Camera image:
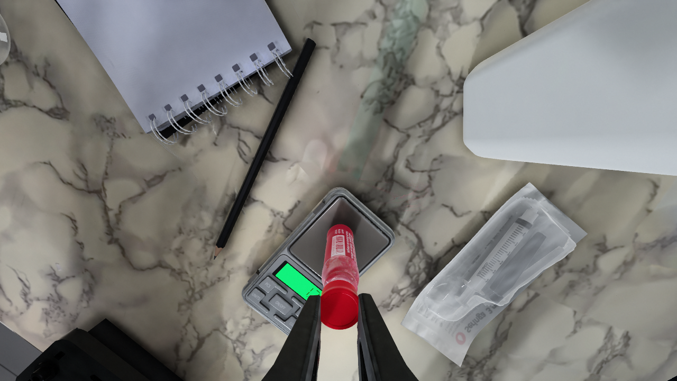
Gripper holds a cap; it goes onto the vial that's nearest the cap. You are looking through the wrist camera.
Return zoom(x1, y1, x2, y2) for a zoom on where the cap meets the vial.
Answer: zoom(300, 230, 400, 330)
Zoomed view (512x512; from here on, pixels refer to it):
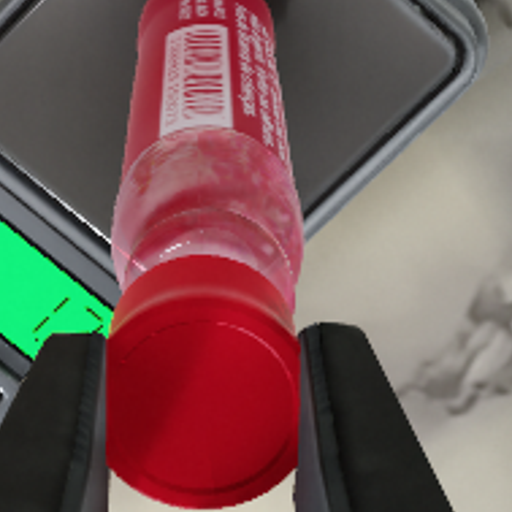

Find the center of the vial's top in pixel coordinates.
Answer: (208, 307)

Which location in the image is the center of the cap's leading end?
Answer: (202, 339)

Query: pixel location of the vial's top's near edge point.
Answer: (208, 227)

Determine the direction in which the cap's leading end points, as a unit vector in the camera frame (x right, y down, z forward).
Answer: [0.00, -0.15, 0.99]

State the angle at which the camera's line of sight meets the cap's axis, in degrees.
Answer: 33.6 degrees

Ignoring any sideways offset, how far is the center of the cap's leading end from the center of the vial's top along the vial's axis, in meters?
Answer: 0.0039 m

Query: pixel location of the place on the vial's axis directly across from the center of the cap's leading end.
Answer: (208, 336)

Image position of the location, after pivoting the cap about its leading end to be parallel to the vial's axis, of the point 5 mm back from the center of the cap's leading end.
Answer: (202, 380)

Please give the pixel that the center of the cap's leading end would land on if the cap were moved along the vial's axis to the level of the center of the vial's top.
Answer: (202, 310)

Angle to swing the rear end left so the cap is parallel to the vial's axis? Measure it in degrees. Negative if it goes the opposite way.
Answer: 0.0

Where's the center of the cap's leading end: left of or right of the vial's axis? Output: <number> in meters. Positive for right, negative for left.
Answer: -0.0005

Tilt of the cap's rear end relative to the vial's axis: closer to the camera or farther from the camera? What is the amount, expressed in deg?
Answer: Closer, 3.6 degrees

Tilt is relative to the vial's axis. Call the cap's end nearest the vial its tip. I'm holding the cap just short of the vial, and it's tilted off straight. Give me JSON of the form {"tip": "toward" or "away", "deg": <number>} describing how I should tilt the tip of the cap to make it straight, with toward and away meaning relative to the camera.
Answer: {"tip": "toward", "deg": 3.6}

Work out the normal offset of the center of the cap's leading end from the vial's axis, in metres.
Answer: 0.0006 m
